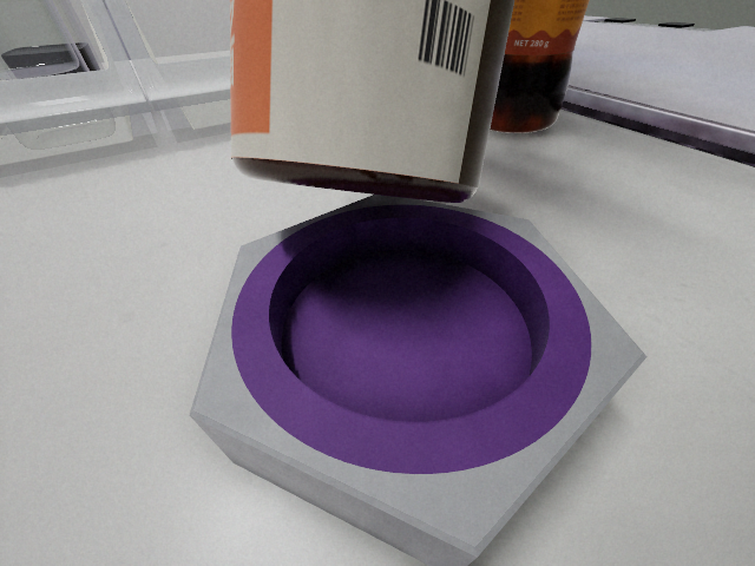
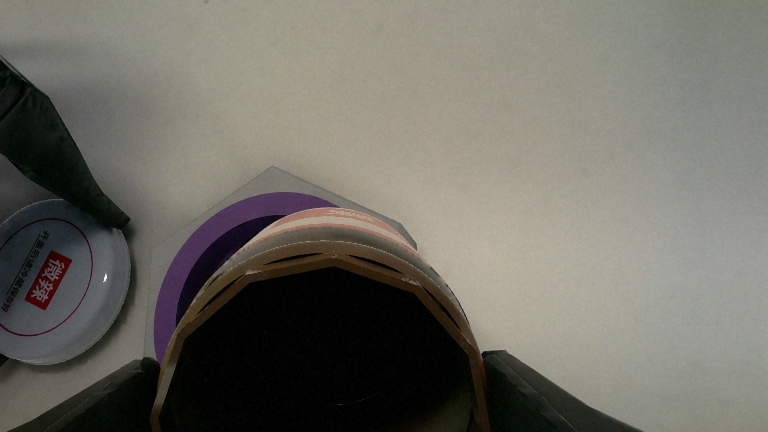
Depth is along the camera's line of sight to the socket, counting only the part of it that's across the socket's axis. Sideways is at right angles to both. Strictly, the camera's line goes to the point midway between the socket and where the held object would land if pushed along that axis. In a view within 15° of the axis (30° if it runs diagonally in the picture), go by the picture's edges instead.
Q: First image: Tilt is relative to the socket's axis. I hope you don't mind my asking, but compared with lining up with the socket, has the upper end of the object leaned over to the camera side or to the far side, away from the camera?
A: Far side

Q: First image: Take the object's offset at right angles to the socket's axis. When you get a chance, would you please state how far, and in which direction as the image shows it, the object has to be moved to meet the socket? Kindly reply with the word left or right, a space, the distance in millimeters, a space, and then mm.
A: right 11.9 mm

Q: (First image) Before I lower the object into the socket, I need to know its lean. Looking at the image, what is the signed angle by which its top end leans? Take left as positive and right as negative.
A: -8°

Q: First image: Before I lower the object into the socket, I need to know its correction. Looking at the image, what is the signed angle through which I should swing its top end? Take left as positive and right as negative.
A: 8°

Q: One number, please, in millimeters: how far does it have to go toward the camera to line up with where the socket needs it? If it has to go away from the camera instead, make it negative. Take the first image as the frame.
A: +23.0 mm

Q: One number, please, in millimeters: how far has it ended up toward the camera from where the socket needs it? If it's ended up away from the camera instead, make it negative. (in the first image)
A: -23.0 mm

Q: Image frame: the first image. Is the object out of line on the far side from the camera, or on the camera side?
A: On the far side from the camera, 23.0 mm.
